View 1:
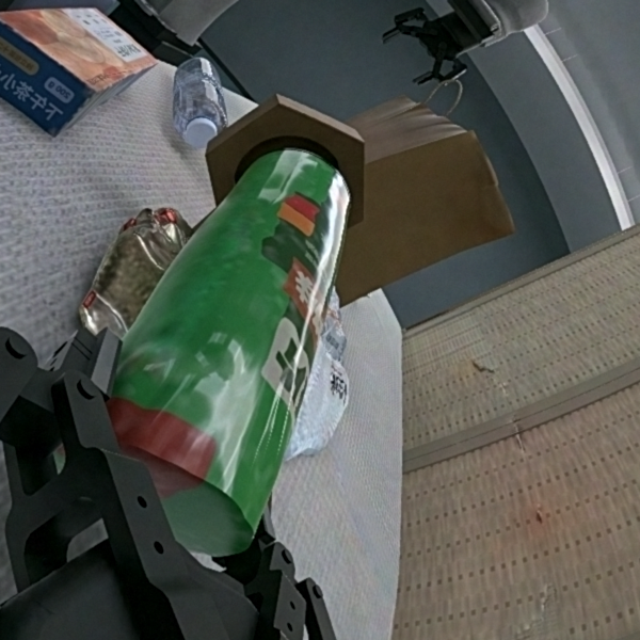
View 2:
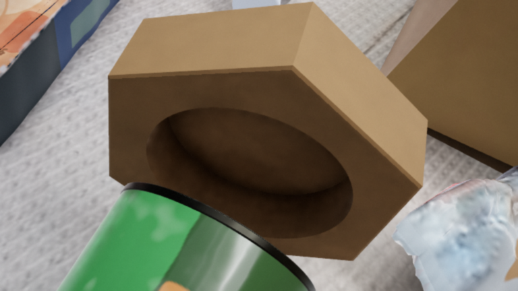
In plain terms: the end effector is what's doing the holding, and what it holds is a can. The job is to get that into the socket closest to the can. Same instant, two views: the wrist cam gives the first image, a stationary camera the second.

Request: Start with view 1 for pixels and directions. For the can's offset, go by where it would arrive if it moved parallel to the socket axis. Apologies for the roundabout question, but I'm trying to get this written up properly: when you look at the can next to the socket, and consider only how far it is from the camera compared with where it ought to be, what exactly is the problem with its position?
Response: It's too close to the camera

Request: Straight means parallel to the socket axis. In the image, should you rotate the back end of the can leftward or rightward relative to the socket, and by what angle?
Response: Rightward, 16°

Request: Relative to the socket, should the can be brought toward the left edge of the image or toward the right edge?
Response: It should be brought toward the left edge.

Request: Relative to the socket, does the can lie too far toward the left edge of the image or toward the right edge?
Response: It lies too far toward the right edge.

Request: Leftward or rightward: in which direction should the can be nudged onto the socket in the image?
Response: Leftward
